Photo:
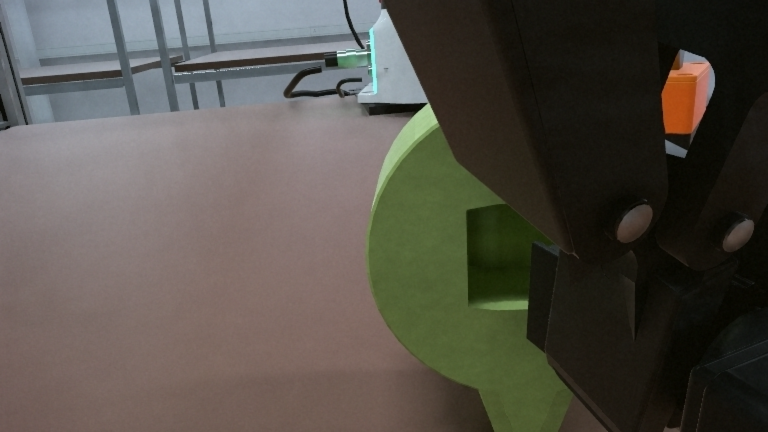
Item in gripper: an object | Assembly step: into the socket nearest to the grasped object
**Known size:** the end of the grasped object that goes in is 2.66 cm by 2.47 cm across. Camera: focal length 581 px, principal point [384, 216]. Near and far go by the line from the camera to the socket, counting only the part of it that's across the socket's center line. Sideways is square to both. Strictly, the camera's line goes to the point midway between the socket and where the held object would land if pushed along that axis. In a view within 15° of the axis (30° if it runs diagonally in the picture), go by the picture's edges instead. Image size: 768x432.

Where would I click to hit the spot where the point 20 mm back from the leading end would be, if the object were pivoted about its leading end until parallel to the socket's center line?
[606, 323]
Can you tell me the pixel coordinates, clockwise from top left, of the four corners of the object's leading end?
[530, 241], [630, 216], [619, 308], [525, 338]
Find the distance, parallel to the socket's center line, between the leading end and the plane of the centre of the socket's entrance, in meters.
0.0095 m
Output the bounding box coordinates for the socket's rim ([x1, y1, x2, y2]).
[466, 199, 595, 311]
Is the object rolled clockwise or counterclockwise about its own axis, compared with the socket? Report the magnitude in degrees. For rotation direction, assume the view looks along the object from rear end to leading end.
1° clockwise
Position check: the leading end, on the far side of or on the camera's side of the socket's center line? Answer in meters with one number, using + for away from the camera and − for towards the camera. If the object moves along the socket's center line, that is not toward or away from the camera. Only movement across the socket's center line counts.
0.0048
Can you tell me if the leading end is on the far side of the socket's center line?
yes
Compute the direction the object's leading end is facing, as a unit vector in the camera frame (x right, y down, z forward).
[-0.41, -0.32, 0.85]
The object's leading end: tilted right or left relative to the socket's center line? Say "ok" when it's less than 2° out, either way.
left
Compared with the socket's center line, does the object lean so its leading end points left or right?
left
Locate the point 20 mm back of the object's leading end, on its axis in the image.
[652, 321]
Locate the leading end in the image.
[578, 277]
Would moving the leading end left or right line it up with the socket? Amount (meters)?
0.0074 m left
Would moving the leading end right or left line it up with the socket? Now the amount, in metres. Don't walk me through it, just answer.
0.0074 m left
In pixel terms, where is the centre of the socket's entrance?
[529, 257]
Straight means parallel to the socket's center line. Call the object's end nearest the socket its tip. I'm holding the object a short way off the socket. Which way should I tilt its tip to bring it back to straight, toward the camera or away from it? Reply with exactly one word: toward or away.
away
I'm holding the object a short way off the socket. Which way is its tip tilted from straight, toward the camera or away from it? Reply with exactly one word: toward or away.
toward
